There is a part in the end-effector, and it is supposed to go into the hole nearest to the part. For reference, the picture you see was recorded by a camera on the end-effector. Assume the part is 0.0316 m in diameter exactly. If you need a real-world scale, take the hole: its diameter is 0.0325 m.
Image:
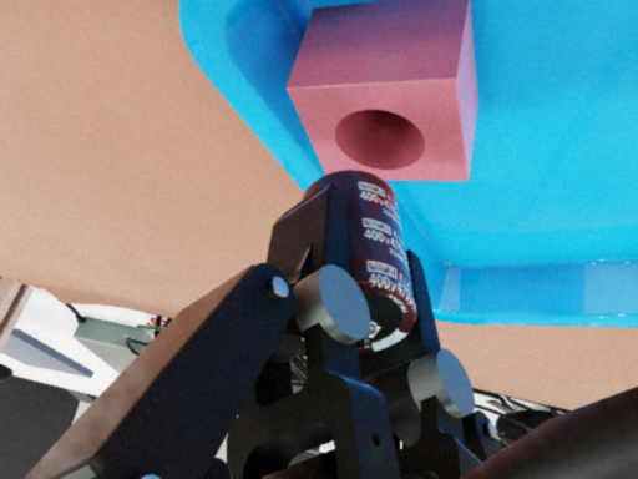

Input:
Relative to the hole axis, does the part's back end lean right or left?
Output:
right

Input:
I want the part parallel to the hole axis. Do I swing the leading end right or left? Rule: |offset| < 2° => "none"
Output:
right

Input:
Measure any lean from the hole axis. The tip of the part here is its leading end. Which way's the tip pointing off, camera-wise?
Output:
Away from the camera.

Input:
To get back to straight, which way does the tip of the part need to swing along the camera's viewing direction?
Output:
Toward the camera

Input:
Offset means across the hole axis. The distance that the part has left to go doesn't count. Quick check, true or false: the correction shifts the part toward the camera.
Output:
False

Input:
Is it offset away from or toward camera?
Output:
Toward

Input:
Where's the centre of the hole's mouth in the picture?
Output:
[379, 141]

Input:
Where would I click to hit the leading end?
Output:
[348, 206]

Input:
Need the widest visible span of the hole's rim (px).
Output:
91 px

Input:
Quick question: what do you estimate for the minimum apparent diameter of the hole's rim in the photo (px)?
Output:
58 px

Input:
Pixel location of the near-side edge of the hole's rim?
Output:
[387, 111]

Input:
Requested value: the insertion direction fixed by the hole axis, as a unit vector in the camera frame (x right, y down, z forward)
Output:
[0.23, -0.85, 0.47]

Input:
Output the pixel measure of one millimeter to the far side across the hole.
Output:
1.8

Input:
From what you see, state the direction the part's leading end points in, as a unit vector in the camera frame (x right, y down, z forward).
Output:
[-0.02, -0.70, 0.71]

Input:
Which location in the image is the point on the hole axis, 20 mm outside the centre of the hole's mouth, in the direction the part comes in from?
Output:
[368, 187]

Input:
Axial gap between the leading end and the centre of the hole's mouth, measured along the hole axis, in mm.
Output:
32 mm

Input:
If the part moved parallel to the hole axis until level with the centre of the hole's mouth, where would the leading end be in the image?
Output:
[366, 132]
